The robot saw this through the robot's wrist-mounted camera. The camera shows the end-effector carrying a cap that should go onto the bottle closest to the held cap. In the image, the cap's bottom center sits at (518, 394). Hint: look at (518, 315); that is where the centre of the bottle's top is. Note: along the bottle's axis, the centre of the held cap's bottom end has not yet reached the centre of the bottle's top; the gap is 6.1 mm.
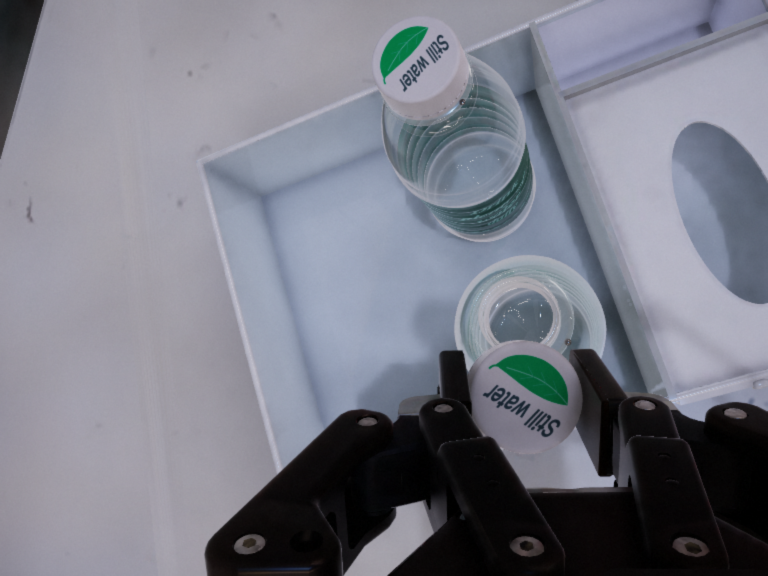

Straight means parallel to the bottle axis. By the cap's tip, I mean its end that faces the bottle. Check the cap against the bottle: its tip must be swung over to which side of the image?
Right

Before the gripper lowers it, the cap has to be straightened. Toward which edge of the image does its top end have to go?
Left

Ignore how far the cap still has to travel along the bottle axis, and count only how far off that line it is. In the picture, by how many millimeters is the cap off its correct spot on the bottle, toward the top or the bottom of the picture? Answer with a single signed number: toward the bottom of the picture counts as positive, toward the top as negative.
+24.5 mm

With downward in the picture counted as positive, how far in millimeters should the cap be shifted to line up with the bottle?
-24.5 mm

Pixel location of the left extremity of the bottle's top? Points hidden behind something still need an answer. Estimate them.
(477, 316)

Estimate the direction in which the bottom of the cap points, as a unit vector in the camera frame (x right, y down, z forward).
[0.04, 0.11, 0.99]

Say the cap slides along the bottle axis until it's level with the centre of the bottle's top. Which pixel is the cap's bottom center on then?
(519, 393)

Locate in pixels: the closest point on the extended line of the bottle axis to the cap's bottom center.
(516, 314)
